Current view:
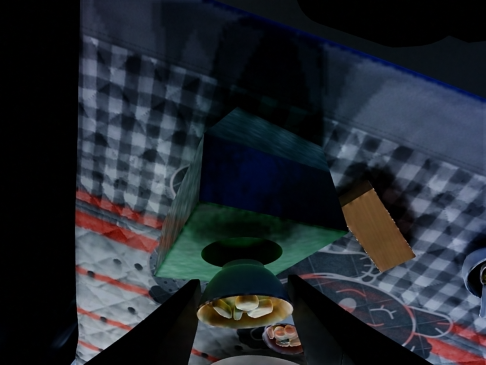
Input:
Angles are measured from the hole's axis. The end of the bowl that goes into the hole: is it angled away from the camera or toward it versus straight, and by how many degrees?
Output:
Away from the camera, 8°
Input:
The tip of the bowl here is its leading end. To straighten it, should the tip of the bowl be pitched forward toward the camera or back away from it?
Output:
The tip should be pitched forward toward the camera.
